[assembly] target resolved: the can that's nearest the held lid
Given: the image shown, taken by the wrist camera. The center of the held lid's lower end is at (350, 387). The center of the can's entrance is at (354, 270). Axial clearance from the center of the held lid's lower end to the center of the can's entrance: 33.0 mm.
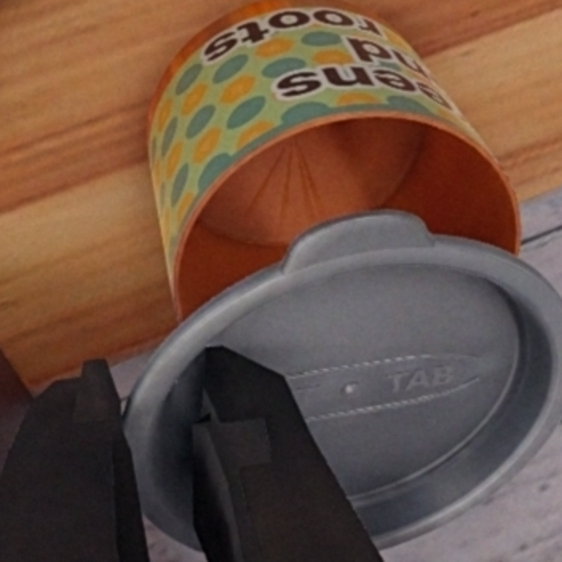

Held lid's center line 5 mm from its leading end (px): (358, 414)
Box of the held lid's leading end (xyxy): [160, 245, 523, 506]
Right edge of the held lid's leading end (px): (522, 322)
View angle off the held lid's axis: 51 deg
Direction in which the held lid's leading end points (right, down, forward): [-0.27, -0.58, 0.77]
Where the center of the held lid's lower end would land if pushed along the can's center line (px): (304, 255)
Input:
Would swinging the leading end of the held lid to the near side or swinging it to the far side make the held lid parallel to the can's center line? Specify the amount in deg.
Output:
Far side, 5 deg
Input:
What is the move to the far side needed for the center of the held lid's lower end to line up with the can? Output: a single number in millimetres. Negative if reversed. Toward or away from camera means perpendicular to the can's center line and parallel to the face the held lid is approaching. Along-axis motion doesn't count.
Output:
7
